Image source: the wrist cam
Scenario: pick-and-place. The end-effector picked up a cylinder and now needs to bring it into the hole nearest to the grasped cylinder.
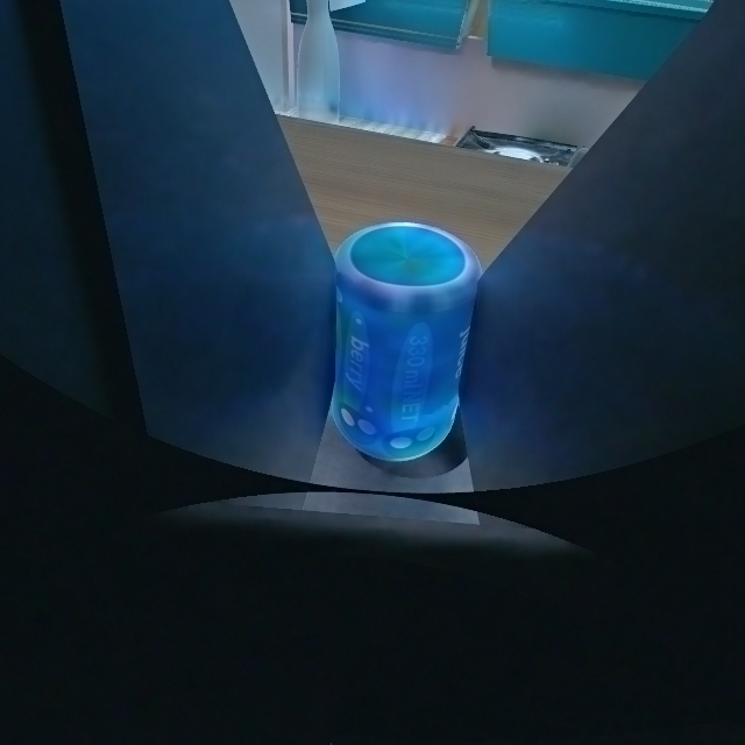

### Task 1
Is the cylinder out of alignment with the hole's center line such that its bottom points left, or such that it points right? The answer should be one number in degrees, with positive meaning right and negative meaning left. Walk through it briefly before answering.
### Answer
Bottom at [392, 419]
30 mm back along its center line: [407, 283]
If it were straight, that would be at [407, 273]
The difference has a component of 1.5 px right
At about 6.67 px/mm, that's 1.5 / 6.67 = 0.2 mm
Its top leans asin(0.2 / 30) = 0° that way
So: 0

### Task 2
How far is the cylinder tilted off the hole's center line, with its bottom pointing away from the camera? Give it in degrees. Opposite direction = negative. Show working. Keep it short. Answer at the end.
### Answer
If it were straight, the cylinder would be seen about 48° from end-on
It's seen about 42° from end-on
Its top leans 48 - 42 = 6° closer to the camera, so its bottom points farther from the camera
So: 6
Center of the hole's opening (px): [411, 429]
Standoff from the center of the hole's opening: 1.8 mm
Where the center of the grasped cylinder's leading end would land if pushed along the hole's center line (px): [392, 426]
